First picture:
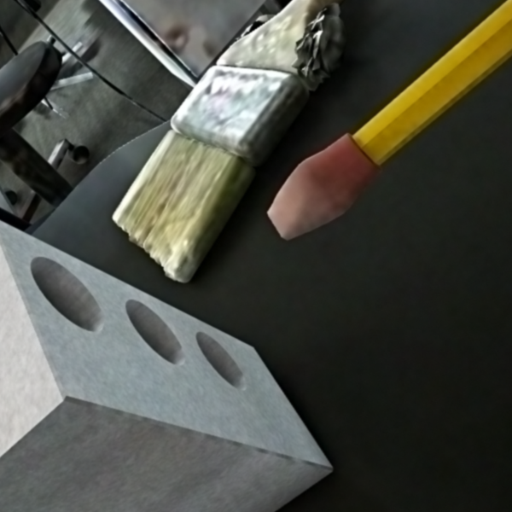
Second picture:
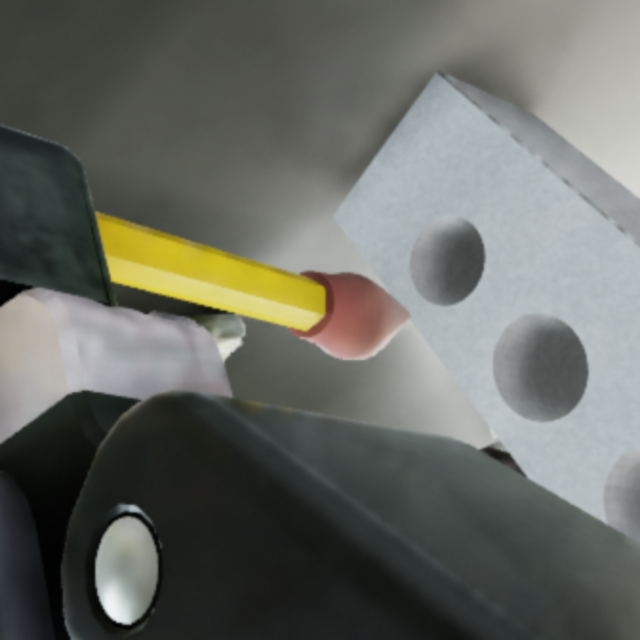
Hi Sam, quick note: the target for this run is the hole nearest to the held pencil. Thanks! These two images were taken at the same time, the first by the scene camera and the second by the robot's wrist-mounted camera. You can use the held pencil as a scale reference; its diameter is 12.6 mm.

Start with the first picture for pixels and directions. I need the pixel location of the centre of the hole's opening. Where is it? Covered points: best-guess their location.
(155, 331)

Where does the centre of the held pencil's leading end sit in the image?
(276, 227)

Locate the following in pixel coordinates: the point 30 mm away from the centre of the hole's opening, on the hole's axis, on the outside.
(263, 236)

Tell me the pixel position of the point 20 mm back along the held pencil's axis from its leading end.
(358, 156)

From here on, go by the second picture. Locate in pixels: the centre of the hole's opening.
(538, 366)

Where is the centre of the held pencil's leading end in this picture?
(393, 328)

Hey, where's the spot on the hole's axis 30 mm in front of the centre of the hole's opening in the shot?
(416, 336)

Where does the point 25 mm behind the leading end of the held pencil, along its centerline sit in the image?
(290, 299)

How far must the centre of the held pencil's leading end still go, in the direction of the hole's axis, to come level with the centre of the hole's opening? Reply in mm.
33 mm

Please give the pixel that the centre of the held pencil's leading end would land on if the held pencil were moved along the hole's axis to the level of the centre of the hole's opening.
(527, 362)

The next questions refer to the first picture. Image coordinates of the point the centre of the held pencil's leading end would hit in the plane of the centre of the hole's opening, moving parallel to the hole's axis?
(159, 330)

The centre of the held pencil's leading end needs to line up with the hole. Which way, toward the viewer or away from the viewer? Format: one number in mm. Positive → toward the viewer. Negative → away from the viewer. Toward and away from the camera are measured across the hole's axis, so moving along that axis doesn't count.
2

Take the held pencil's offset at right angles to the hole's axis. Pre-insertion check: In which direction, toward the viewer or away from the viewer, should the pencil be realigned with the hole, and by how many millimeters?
Toward the viewer, 2 mm

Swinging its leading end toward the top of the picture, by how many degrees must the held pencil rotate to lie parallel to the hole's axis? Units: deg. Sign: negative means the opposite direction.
-1

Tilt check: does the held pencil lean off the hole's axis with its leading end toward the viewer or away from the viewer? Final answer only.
Away

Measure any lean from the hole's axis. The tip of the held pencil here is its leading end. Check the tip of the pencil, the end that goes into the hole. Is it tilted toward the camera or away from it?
Away from it

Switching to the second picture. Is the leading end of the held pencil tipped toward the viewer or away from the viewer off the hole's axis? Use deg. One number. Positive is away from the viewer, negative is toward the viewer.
9
